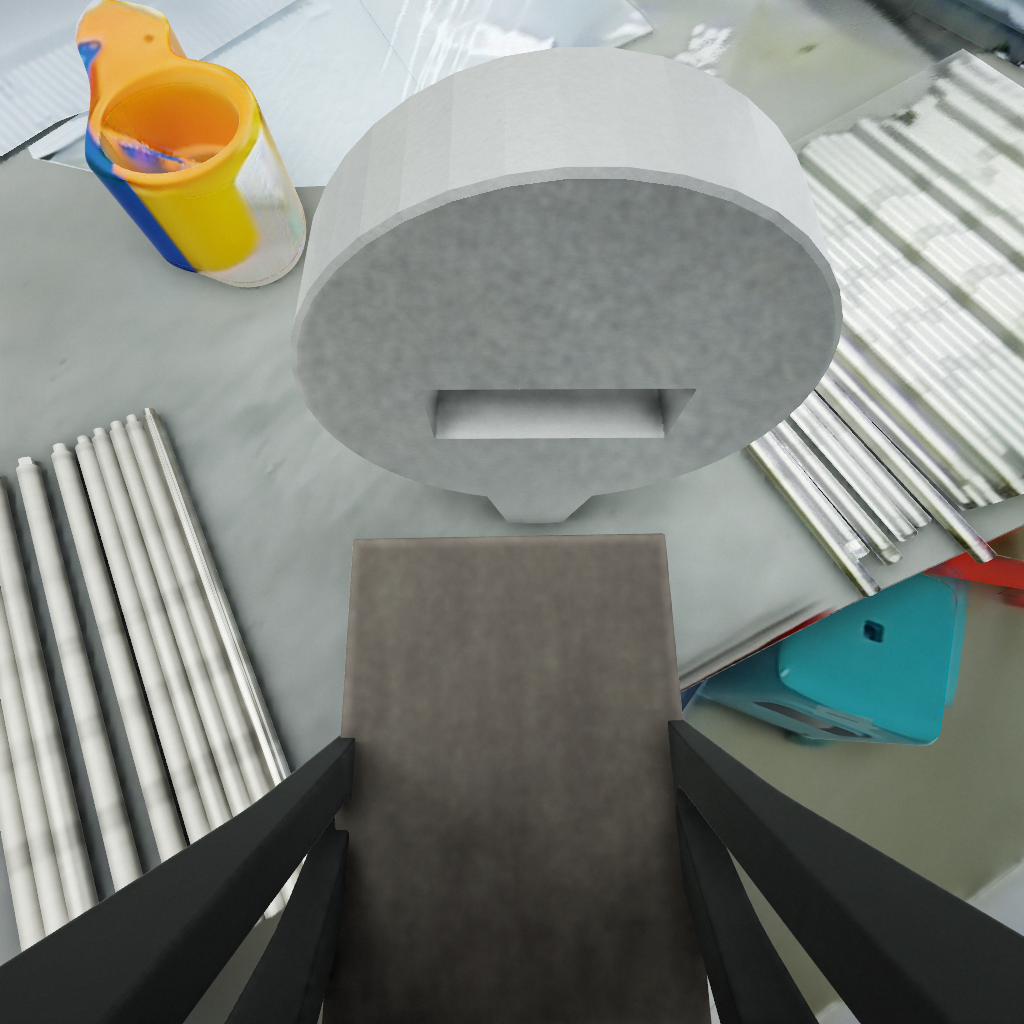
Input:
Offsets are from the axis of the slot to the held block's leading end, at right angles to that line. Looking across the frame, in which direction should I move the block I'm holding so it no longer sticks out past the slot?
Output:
To the right.

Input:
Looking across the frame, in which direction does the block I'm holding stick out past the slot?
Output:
To the left.

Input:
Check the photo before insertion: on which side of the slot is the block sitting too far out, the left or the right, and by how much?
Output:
The left, 12 mm

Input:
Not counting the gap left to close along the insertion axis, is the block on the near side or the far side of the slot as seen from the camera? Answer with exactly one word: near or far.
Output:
near

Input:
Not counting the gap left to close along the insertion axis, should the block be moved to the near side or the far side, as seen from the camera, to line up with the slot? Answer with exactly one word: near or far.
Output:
far

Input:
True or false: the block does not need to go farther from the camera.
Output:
False

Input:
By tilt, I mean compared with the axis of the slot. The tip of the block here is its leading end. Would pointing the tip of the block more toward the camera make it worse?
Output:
Yes
